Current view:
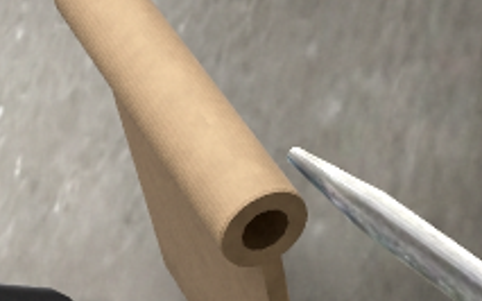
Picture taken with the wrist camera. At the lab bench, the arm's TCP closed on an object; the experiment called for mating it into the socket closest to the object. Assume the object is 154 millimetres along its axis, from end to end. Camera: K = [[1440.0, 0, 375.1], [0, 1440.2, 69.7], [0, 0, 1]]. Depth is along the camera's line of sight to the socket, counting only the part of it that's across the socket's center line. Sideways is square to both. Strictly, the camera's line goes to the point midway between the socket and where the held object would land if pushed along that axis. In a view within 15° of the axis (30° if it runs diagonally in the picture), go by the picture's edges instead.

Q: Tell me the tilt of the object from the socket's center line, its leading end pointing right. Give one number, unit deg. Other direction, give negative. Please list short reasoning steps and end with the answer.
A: Leading end at [293, 154]
20 mm back along its center line: [412, 240]
If it were straight, that would be at [378, 263]
The difference has a component of 41.7 px right
At about 9.21 px/mm, that's 41.7 / 9.21 = 4.5 mm
Its tail end leans asin(4.5 / 20) = 13° that way, so its leading end points left
Answer: -13
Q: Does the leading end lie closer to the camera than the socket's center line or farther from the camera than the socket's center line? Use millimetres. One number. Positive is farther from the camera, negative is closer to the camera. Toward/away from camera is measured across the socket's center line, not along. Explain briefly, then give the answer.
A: Leading end at [293, 154], socket at [265, 230]
Gap along the axis ≈ 1.5 mm
Pushed straight in, it lands at [287, 146]
Its miss has a component of 53.3 px closer to the camera
Scale that way ≈ 5.44 px/mm
Offset = 53.3 / 5.44 = 9.8 mm
Answer: -9.8
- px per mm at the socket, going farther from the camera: 5.2
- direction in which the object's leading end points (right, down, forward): [-0.69, -0.44, 0.58]
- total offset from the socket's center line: 12.7 mm
